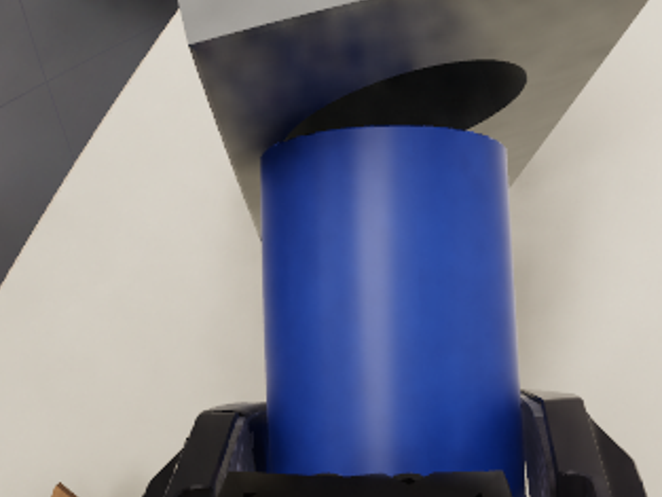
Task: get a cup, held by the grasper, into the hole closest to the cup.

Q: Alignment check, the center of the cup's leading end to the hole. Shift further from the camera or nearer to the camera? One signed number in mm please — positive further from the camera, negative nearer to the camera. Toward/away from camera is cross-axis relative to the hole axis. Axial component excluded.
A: 1.1

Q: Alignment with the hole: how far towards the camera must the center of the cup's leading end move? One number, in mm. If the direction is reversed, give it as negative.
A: -1.1

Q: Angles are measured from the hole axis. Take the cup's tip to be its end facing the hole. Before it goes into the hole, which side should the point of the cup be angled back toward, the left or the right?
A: It should be angled back toward the left.
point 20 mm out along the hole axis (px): (435, 208)
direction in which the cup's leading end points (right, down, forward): [-0.06, -0.98, 0.17]
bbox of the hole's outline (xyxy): [281, 59, 526, 168]
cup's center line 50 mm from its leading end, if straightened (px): (460, 393)
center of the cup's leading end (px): (383, 157)
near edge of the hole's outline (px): (394, 75)

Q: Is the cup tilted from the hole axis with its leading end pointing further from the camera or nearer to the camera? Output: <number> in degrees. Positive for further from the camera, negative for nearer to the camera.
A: -1

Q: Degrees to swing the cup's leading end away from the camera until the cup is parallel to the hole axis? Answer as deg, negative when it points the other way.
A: 1

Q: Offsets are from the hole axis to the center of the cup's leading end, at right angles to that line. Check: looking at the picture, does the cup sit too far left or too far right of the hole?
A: Too far left
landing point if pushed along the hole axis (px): (374, 127)
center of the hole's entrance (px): (405, 118)
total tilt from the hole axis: 15°
